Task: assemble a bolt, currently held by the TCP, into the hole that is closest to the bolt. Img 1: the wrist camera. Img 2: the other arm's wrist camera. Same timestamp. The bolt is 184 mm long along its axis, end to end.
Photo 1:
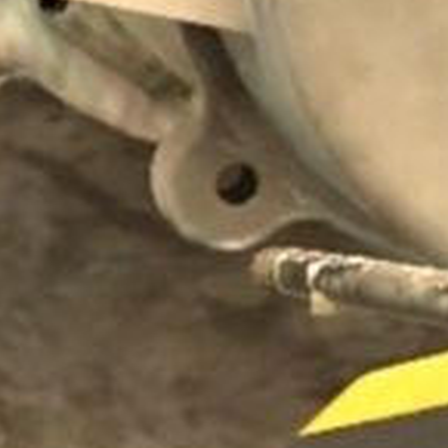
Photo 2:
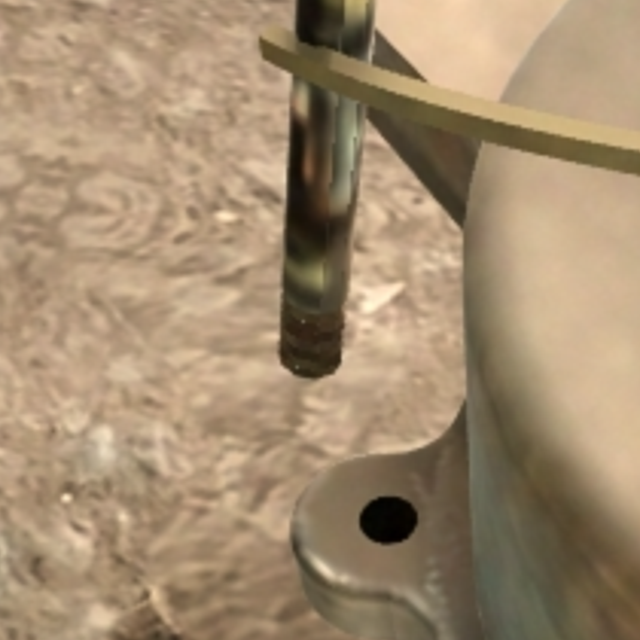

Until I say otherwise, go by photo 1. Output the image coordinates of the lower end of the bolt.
(271, 268)
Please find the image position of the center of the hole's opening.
(236, 184)
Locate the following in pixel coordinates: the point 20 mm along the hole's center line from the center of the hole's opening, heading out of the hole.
(270, 219)
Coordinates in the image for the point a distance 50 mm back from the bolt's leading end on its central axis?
(401, 290)
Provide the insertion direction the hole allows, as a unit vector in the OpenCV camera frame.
[-0.32, -0.23, 0.92]
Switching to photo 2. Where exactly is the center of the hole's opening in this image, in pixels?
(388, 520)
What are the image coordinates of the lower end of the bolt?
(309, 361)
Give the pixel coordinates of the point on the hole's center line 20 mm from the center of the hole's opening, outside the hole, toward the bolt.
(368, 393)
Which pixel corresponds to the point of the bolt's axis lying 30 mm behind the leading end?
(333, 39)
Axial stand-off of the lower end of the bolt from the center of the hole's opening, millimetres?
27.0 mm
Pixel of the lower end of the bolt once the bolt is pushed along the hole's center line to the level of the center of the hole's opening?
(345, 538)
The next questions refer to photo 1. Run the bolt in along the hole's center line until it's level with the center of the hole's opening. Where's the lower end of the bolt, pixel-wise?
(225, 217)
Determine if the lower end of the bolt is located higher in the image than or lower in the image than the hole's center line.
Lower
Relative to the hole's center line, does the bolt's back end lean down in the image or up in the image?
Up
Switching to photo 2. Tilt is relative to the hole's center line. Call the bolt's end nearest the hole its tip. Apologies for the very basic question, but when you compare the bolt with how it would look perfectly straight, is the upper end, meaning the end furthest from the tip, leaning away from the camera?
Yes
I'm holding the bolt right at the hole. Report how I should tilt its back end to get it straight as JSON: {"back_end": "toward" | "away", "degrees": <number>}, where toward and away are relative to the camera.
{"back_end": "toward", "degrees": 5}
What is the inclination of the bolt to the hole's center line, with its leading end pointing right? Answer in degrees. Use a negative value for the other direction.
-11
